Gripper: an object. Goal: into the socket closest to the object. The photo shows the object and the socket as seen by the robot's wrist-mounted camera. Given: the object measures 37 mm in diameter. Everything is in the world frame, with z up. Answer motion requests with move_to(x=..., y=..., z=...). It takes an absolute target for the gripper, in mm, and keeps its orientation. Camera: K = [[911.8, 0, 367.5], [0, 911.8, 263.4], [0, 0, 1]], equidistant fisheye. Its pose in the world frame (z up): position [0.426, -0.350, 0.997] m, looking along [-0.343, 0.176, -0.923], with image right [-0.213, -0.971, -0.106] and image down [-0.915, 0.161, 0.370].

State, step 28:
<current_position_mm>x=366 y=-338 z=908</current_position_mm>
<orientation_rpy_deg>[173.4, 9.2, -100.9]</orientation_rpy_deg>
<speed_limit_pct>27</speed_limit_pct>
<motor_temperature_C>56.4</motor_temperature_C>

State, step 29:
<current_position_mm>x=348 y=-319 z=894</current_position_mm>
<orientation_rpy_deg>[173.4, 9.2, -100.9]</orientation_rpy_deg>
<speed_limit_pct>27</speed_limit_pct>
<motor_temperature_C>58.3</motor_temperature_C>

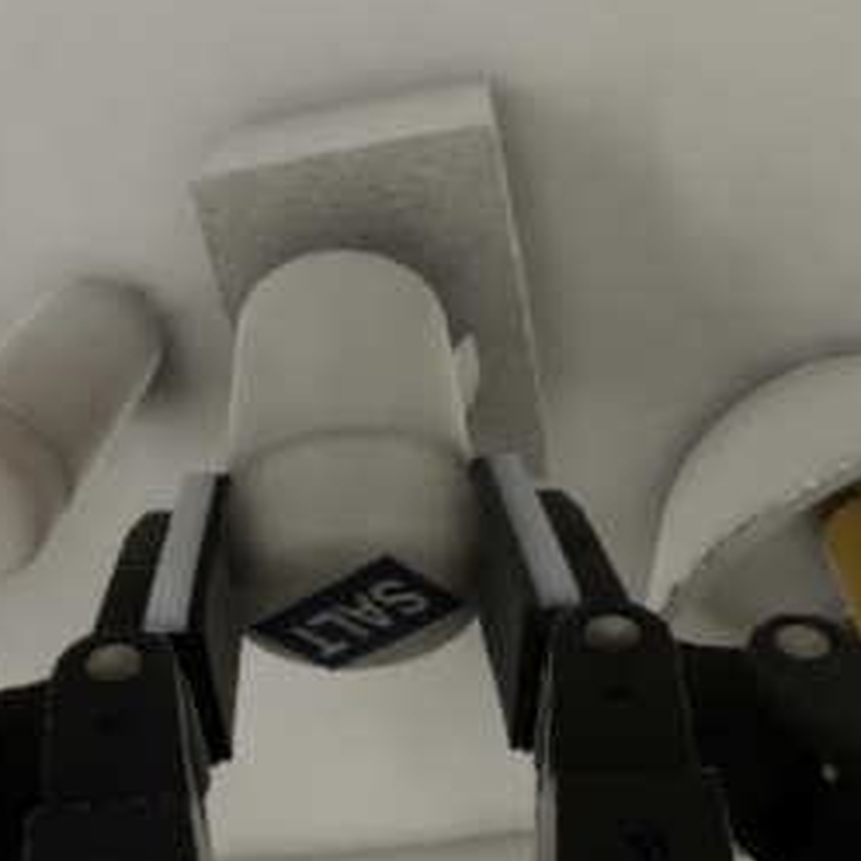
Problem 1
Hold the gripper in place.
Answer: move_to(x=348, y=-319, z=894)
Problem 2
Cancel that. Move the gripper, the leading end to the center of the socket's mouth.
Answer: move_to(x=332, y=-322, z=881)
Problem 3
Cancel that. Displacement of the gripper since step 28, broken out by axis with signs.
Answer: x=-18 y=19 z=-14
